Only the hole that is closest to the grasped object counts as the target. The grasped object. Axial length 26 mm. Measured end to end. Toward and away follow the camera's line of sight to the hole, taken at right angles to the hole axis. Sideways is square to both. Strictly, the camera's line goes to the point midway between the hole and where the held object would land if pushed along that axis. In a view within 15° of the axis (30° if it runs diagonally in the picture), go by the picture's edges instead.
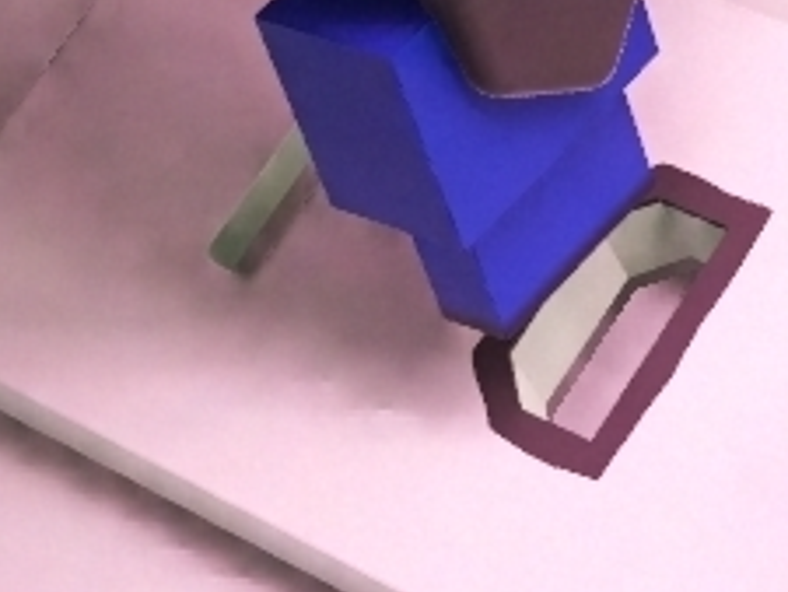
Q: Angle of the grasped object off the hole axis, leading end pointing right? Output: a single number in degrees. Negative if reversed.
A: -9

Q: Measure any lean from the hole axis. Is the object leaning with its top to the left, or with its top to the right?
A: Top to the right

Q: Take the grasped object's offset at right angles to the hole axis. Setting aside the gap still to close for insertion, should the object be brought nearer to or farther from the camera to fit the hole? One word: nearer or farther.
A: nearer

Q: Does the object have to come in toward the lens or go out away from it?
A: in

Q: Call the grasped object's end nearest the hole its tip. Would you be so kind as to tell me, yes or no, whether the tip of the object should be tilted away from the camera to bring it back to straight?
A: Yes

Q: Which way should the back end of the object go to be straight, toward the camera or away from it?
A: Toward the camera, by 16°.

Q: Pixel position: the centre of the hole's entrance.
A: (605, 307)

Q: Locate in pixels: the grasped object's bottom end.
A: (540, 246)

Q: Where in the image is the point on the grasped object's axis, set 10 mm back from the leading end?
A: (499, 135)

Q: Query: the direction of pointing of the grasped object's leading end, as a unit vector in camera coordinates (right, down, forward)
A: [0.25, 0.74, 0.63]

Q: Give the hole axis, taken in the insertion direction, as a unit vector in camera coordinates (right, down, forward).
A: [0.28, 0.49, 0.82]

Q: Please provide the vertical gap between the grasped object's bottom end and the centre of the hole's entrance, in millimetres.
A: 7.8

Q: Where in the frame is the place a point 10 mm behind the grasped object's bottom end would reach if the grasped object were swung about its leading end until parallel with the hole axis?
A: (493, 172)

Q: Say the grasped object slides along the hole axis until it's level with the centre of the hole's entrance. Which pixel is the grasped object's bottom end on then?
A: (574, 301)
